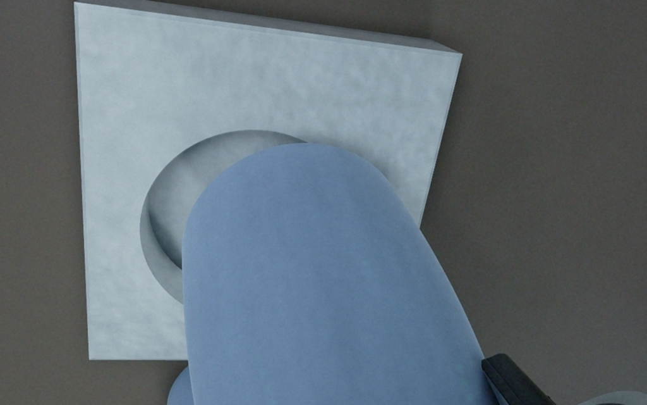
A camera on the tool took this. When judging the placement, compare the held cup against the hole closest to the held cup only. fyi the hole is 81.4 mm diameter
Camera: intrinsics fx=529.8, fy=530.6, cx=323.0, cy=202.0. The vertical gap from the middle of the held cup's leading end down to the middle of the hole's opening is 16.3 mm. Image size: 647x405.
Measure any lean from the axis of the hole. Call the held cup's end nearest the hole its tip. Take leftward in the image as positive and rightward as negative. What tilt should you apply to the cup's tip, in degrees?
-3°

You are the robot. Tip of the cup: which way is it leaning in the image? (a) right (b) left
b

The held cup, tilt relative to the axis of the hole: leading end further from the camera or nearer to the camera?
Nearer

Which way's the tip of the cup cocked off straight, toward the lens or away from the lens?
Toward

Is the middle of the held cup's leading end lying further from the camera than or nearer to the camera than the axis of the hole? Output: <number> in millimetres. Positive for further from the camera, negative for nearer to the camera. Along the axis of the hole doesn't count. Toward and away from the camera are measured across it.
-1.1

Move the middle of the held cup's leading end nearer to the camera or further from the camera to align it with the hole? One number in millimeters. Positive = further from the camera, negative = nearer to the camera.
1.1

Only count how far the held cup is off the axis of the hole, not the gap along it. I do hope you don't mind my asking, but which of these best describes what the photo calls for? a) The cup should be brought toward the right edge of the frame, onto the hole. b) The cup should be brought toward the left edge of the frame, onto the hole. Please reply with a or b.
b

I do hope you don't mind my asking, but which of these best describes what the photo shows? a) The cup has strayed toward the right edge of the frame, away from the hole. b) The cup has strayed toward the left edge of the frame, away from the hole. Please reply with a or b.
a

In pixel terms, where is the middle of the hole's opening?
[253, 234]

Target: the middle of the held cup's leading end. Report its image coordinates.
[297, 247]

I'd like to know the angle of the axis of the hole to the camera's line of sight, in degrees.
29

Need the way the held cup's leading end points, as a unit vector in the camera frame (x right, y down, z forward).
[-0.21, -0.45, 0.87]

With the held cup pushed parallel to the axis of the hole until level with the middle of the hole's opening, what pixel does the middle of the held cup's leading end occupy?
[292, 225]

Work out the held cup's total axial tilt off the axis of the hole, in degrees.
4
